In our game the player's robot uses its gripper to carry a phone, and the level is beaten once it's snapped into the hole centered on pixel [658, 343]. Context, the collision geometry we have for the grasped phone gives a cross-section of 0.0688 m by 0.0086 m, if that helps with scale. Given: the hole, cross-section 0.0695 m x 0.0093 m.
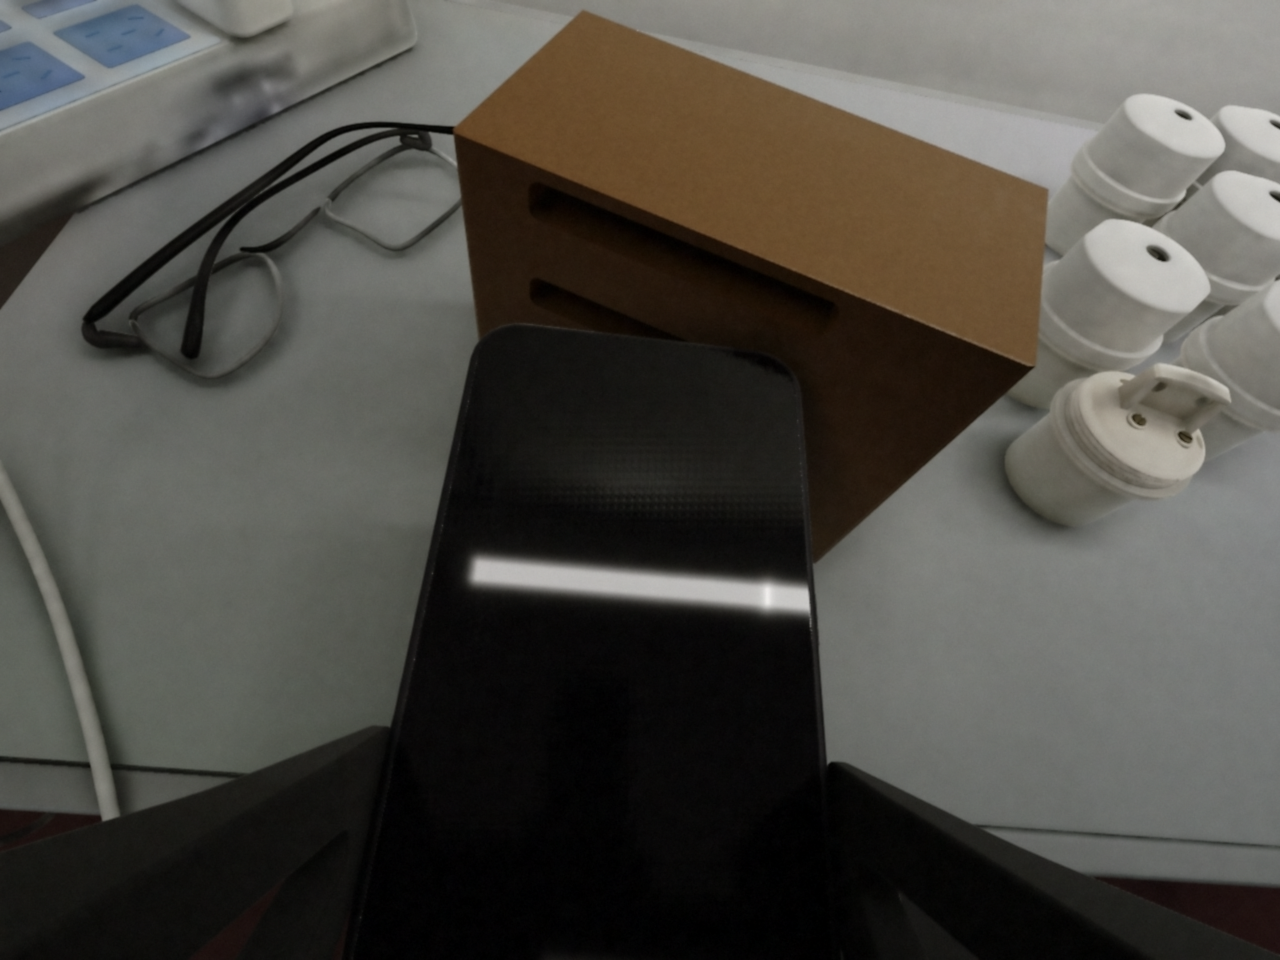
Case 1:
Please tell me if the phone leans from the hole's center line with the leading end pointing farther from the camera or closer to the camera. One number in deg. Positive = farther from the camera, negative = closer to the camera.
-1
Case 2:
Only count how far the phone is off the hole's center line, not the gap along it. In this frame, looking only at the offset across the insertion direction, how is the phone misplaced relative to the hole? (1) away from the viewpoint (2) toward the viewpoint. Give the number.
2
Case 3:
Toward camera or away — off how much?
12 mm toward the camera.
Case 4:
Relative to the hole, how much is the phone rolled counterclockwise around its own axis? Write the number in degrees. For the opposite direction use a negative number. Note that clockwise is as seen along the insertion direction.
+1
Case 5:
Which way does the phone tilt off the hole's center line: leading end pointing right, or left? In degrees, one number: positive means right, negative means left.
-20
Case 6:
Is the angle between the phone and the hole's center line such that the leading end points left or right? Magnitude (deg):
left, 20 degrees
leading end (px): (641, 345)
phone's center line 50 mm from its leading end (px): (624, 571)
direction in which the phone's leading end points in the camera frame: [0.06, -0.90, 0.43]
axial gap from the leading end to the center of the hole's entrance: 14 mm
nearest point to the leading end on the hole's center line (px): (637, 382)
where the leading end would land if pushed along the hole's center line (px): (664, 304)
